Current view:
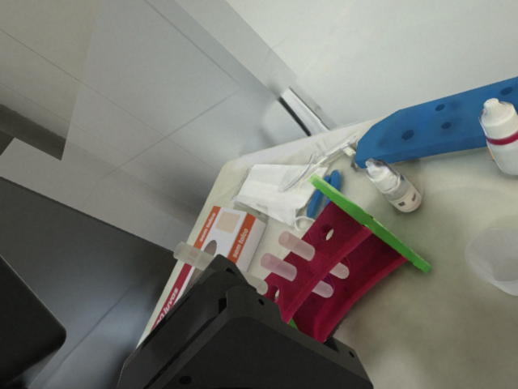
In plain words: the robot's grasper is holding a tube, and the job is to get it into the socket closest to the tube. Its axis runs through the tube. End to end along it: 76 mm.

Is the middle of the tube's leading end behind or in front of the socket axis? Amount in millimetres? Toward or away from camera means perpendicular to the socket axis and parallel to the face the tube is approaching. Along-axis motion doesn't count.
3.1 mm in front
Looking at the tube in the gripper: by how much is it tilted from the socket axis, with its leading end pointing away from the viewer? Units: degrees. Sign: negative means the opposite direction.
-1
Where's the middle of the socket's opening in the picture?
(272, 292)
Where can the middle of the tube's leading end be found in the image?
(265, 289)
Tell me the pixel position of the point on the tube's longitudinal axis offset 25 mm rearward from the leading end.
(240, 278)
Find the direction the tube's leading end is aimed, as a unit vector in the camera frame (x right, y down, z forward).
[0.72, 0.49, 0.48]
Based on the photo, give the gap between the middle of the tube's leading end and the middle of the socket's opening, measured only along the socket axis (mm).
10.0
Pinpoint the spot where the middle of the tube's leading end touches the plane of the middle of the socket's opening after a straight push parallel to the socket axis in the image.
(275, 293)
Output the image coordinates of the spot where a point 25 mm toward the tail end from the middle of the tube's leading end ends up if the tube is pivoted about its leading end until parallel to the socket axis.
(240, 278)
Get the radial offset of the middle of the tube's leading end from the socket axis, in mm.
3.1
